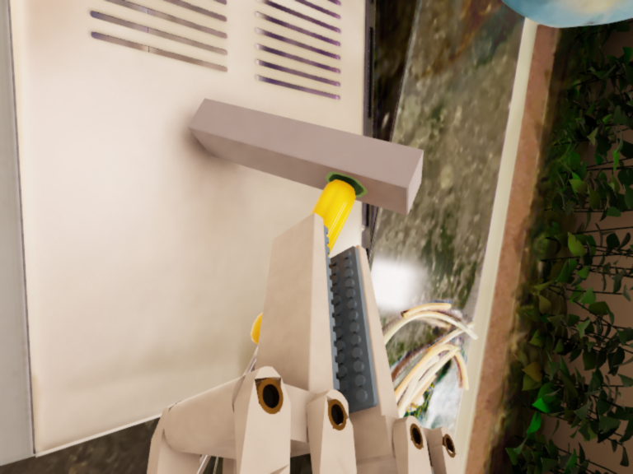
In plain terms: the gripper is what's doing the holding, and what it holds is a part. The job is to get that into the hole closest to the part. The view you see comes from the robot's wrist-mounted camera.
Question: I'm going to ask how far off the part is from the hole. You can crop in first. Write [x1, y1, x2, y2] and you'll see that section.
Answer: [300, 150, 400, 250]
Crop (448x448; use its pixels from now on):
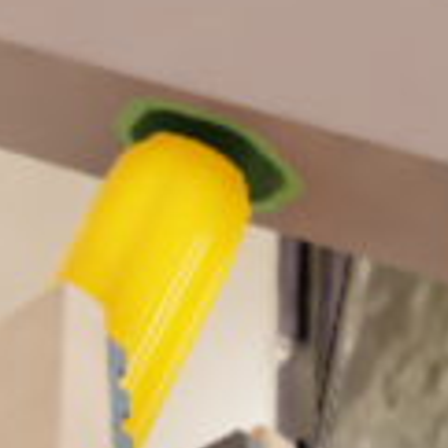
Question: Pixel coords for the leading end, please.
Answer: [199, 157]
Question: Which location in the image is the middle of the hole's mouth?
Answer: [206, 157]
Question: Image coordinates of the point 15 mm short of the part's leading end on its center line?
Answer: [121, 308]
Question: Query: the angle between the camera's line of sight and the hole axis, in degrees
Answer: 66°
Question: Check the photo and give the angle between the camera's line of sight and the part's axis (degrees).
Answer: 70°
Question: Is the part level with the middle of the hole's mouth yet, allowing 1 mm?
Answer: Yes
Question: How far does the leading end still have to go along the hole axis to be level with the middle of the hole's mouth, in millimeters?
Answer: 0.4 mm
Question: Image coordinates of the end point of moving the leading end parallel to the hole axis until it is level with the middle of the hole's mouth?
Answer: [201, 153]
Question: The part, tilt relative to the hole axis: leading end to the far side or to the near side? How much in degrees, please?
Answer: Near side, 3°
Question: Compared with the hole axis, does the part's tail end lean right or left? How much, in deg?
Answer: Left, 2°
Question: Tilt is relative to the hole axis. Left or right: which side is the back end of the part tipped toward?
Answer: Left
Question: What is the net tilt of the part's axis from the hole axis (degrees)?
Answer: 4°
